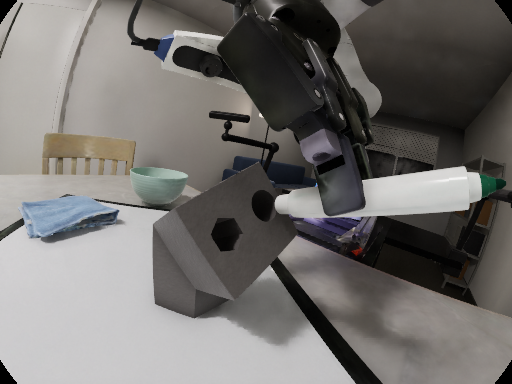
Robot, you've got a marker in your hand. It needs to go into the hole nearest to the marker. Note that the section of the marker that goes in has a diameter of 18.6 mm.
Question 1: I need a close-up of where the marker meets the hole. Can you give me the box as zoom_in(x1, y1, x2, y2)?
zoom_in(220, 150, 340, 270)
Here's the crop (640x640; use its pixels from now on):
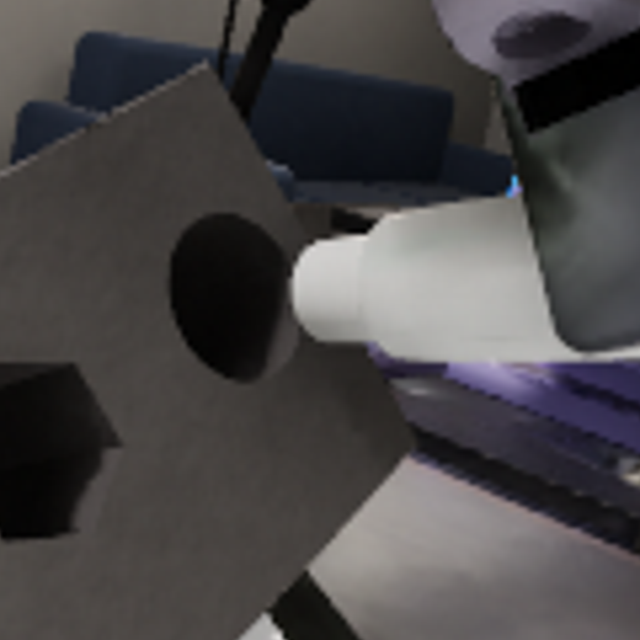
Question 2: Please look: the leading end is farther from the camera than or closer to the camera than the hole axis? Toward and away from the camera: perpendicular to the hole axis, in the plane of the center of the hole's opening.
Farther
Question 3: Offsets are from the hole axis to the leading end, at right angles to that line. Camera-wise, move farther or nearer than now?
Nearer
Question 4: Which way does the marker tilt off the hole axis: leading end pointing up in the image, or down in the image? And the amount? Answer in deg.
Up, 10°
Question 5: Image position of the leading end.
(324, 291)
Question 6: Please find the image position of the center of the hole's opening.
(237, 296)
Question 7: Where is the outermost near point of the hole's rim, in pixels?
(173, 316)
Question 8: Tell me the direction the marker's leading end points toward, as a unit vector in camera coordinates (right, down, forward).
[-0.63, 0.09, 0.77]
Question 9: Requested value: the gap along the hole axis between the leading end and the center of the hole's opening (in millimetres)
3.7 mm
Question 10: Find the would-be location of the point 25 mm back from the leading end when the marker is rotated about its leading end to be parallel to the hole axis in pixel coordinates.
(474, 242)
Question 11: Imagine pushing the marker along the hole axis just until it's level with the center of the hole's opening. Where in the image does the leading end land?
(304, 298)
